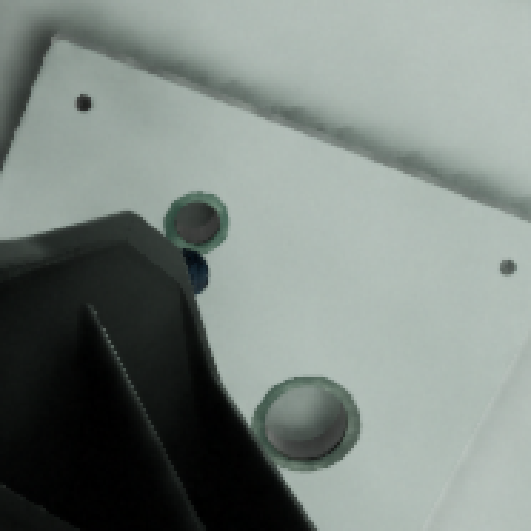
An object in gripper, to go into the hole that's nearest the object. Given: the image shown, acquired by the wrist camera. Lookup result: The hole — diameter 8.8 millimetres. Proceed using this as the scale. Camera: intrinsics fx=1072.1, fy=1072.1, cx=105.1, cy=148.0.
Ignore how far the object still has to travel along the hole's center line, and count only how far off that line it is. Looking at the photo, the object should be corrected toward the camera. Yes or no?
No
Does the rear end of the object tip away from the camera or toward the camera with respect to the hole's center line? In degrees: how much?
Hard to tell from this view: probably between 64 degrees toward and 14 degrees toward. I'd look again from closer, or from another side.
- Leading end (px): [187, 272]
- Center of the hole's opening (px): [197, 222]
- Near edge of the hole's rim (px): [192, 201]
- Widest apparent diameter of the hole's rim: 46 px
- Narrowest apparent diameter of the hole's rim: 42 px
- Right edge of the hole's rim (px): [219, 218]
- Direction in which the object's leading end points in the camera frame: [0.50, -0.02, 0.87]
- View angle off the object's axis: 26 degrees
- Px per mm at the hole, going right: 5.1
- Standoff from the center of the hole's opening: 32.3 mm
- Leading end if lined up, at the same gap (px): [212, 284]
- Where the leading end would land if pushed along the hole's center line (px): [176, 212]
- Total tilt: 32 degrees
